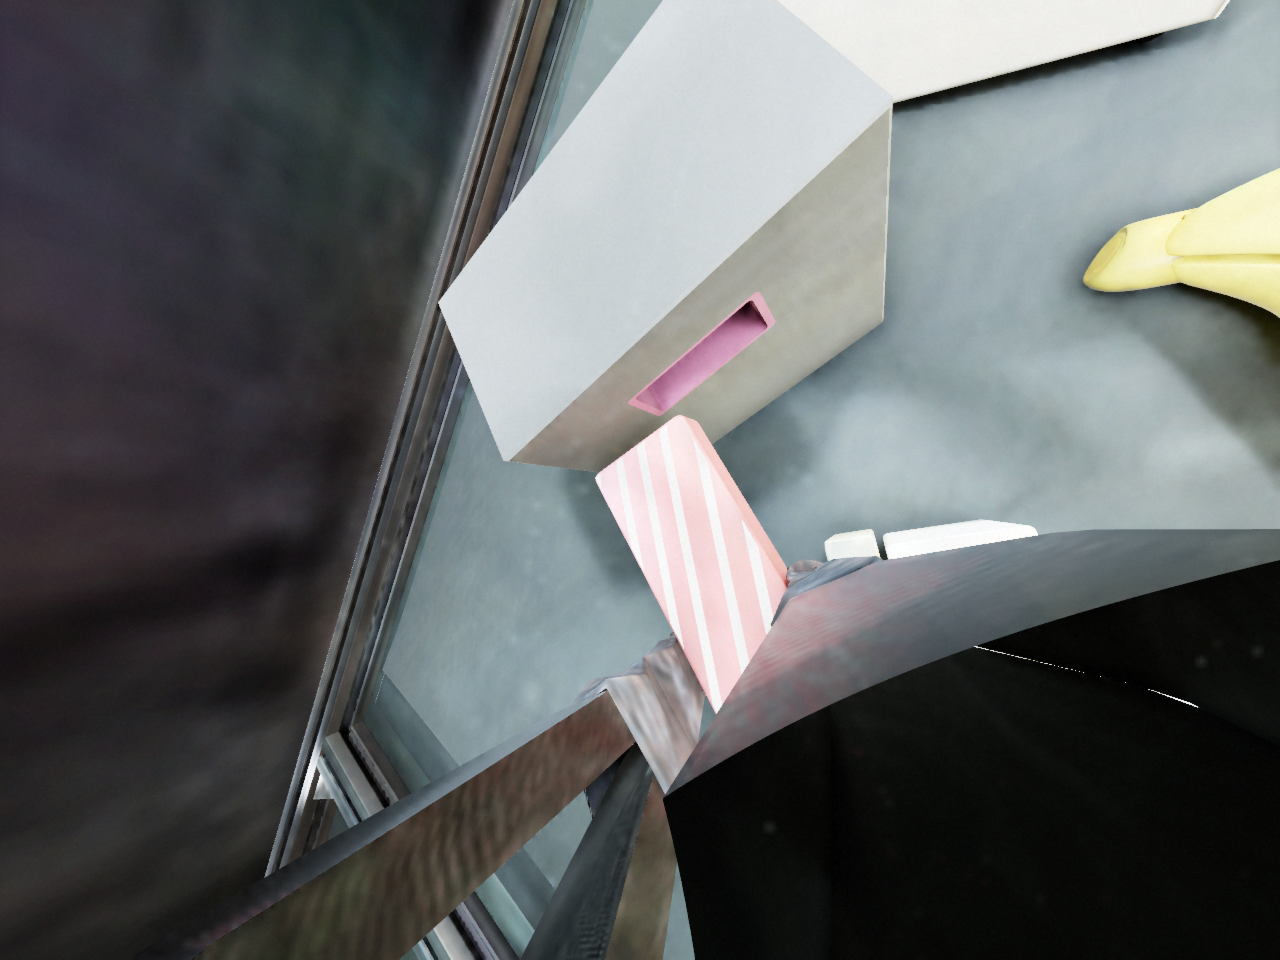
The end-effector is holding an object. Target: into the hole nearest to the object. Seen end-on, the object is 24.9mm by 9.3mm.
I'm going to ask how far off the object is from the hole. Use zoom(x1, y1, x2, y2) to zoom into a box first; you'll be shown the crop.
zoom(400, 240, 960, 800)
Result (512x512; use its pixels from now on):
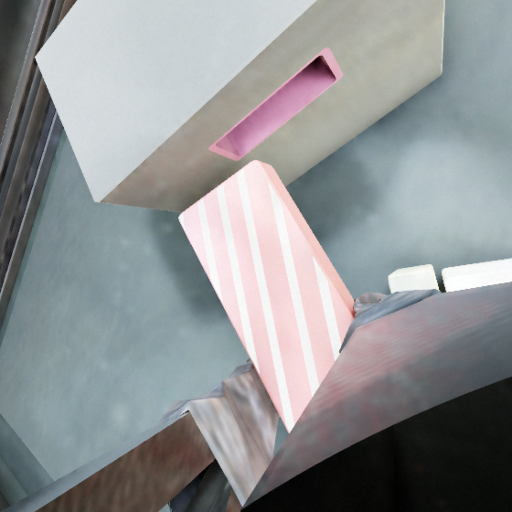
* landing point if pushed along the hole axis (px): (208, 164)
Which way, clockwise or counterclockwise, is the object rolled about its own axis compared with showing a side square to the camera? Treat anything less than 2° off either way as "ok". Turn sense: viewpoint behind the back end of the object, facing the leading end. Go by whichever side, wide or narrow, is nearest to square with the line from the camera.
counterclockwise
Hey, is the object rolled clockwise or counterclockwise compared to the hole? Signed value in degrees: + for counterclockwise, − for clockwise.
-0.8
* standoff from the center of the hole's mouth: 7.6 mm
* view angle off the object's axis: 72.6°
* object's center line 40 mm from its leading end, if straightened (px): (308, 344)
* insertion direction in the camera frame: [-0.45, -0.84, 0.32]
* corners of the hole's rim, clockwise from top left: (214, 145), (321, 53), (337, 79), (240, 157)
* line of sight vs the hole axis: 62.2°
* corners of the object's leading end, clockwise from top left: (175, 216), (256, 156), (270, 162), (195, 216)
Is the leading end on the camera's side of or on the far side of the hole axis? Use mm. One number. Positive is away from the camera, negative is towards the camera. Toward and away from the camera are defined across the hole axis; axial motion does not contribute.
4.2
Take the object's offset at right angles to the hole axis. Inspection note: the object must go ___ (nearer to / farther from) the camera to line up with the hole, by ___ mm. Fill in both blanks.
Nearer to, 4.2 mm
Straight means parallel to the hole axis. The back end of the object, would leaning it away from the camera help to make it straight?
No
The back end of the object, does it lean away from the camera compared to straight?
Yes
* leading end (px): (222, 189)
